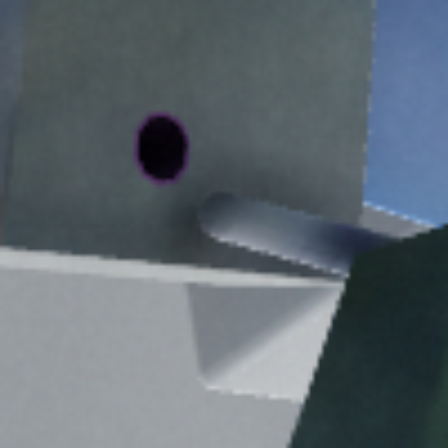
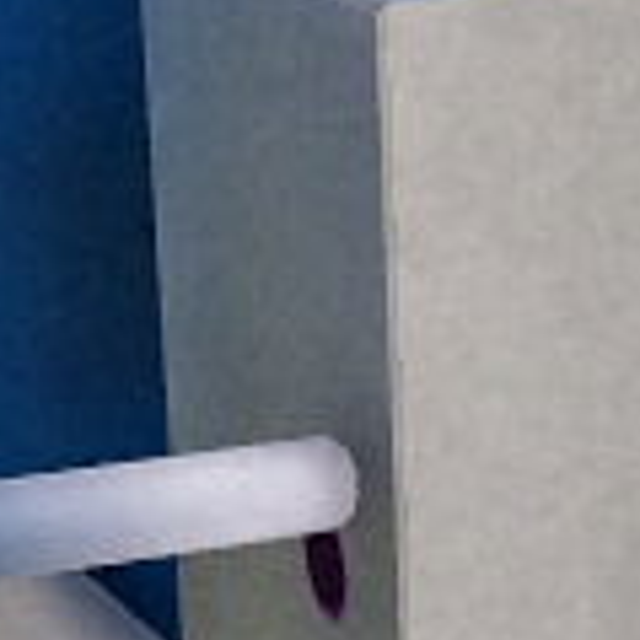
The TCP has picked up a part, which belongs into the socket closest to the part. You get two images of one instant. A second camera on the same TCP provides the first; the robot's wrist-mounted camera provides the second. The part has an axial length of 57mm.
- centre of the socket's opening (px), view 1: (162, 148)
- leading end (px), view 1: (212, 213)
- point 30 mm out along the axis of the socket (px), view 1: (346, 133)
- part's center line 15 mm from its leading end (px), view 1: (302, 233)
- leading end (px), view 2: (341, 481)
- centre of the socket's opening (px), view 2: (324, 560)
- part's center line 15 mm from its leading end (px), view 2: (129, 508)
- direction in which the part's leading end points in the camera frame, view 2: [0.92, -0.12, 0.36]
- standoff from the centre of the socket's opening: 1.0 mm
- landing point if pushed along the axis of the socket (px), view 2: (356, 479)
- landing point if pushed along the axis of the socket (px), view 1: (206, 213)
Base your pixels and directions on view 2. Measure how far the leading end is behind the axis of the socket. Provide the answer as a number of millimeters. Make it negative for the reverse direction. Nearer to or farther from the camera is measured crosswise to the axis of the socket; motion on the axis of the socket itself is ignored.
-9.5
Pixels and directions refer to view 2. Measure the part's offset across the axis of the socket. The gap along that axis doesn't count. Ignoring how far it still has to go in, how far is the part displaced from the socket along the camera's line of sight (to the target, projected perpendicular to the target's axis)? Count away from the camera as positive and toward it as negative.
-9.5 mm
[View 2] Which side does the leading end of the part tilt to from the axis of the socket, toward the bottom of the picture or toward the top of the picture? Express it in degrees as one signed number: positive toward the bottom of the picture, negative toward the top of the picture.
1
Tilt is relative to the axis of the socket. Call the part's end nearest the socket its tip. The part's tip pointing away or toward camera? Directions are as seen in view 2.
away
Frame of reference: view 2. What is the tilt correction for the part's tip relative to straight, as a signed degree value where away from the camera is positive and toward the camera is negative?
-12°
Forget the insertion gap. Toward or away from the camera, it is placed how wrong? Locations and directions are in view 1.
Too far away from the camera
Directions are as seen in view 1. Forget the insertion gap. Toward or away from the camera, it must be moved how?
Toward the camera
